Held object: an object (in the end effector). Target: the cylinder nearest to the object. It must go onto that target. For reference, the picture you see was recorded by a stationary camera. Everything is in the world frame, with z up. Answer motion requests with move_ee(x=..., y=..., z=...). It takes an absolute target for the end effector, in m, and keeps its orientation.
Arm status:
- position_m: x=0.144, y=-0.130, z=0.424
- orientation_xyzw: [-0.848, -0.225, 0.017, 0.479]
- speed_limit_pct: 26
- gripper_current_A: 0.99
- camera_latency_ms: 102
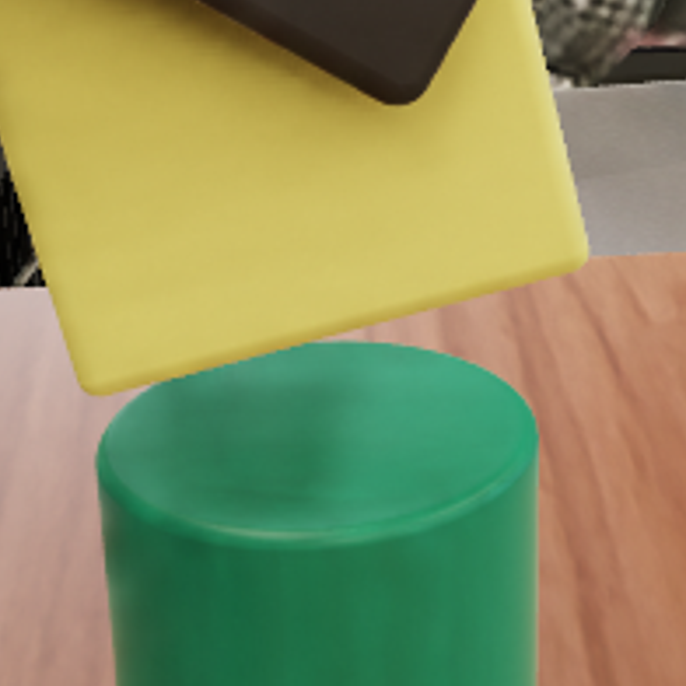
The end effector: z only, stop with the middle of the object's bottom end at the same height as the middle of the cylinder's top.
move_ee(x=0.144, y=-0.130, z=0.413)
